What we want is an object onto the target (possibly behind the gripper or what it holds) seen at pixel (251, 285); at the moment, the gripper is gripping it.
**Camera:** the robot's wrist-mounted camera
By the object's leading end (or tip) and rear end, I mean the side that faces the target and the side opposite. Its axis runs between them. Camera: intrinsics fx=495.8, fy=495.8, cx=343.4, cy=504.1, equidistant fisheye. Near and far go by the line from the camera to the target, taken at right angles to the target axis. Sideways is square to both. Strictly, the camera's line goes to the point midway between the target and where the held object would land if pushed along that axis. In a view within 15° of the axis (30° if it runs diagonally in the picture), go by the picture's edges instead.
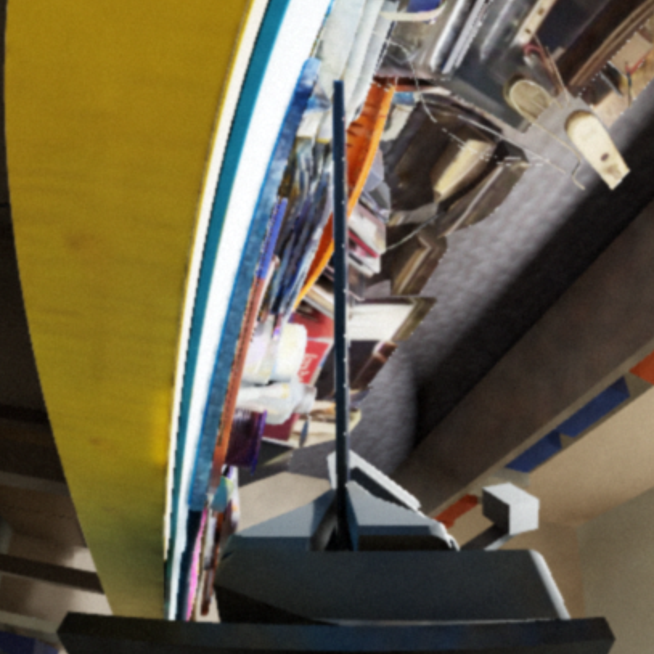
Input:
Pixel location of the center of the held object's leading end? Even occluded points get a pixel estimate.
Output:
(336, 321)

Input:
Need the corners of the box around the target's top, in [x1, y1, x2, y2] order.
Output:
[201, 51, 327, 528]

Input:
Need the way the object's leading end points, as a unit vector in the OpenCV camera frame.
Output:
[-1.00, 0.00, 0.02]

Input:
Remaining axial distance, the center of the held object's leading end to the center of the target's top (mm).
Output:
33.4 mm

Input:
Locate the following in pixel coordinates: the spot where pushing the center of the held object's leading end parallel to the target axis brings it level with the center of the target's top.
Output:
(248, 300)

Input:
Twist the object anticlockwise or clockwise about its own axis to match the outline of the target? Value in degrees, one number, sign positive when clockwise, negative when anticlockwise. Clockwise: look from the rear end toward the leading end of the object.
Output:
3

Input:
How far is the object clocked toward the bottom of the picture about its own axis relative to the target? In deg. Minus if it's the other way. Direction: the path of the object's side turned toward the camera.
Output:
3

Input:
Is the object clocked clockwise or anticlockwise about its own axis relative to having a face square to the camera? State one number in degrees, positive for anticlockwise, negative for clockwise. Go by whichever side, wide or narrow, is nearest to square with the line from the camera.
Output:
-2

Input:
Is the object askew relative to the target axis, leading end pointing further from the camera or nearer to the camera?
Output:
Further

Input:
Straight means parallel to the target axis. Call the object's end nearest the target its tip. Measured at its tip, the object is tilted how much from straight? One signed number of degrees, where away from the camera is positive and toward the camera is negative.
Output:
+13°
